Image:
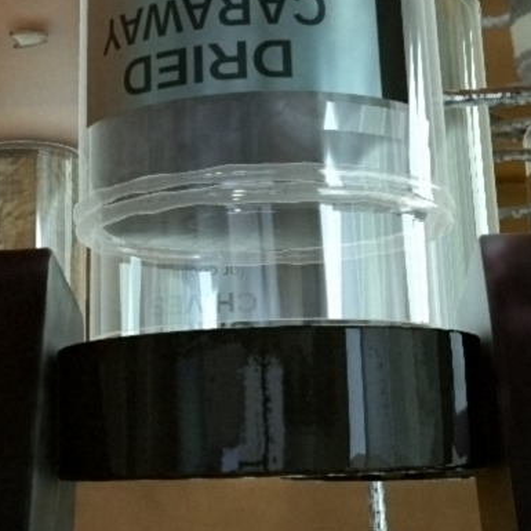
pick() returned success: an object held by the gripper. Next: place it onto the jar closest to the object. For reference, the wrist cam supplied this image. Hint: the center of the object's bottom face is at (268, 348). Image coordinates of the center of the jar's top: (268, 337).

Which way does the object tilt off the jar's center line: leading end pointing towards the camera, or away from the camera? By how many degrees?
0°
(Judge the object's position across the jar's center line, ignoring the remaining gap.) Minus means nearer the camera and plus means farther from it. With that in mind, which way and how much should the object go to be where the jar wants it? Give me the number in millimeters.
+8.5 mm
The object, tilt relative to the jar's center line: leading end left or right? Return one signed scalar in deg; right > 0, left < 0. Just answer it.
0
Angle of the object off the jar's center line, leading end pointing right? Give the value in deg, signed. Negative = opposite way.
0
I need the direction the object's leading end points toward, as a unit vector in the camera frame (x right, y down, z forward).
[-0.03, -0.95, 0.30]
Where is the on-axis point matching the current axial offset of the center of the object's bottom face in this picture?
(268, 354)
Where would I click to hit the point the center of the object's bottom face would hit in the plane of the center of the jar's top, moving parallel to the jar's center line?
(267, 330)
